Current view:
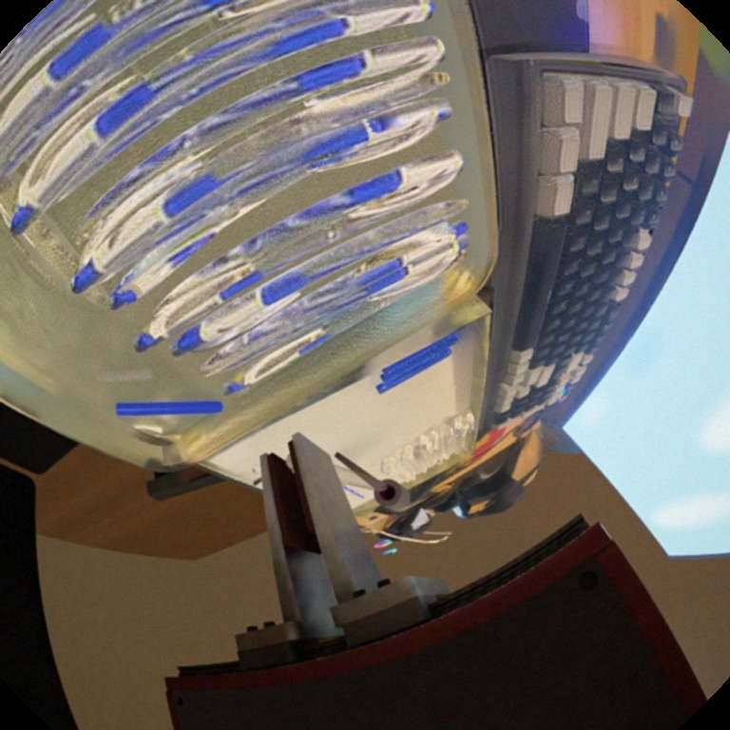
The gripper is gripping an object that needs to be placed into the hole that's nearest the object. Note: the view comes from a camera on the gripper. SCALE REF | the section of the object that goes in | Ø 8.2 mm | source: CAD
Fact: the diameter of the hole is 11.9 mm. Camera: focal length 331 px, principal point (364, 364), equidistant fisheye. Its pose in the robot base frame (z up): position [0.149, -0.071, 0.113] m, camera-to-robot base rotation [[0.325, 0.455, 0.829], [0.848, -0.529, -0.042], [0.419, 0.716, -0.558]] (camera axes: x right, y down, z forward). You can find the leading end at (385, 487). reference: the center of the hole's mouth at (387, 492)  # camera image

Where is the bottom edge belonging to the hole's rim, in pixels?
(387, 500)

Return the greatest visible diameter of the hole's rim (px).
15 px

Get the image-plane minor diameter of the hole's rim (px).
14 px

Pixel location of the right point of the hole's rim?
(395, 492)

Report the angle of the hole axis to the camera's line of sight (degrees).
15°

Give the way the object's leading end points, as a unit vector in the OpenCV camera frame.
[0.36, 0.42, 0.84]

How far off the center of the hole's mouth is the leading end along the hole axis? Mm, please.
Hard to tell from this far: about 0 to 22 mm. A closer look would help.

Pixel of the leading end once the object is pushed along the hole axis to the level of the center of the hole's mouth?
(385, 487)

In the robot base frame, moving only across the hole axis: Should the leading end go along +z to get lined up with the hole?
yes

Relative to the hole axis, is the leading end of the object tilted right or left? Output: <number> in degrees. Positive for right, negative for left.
4

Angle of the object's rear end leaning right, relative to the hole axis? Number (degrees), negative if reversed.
-4

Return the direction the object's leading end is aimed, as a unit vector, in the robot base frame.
[1.00, 0.05, -0.02]

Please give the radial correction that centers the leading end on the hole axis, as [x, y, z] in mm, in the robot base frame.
[0.0, -0.6, 4.3]

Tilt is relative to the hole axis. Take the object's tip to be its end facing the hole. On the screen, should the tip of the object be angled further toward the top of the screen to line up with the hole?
No

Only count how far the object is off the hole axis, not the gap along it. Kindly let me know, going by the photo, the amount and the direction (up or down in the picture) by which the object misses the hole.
Up, 4 mm

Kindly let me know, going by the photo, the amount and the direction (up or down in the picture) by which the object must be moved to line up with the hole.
Down, 4 mm

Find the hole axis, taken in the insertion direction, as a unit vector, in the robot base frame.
[1.00, -0.04, 0.00]
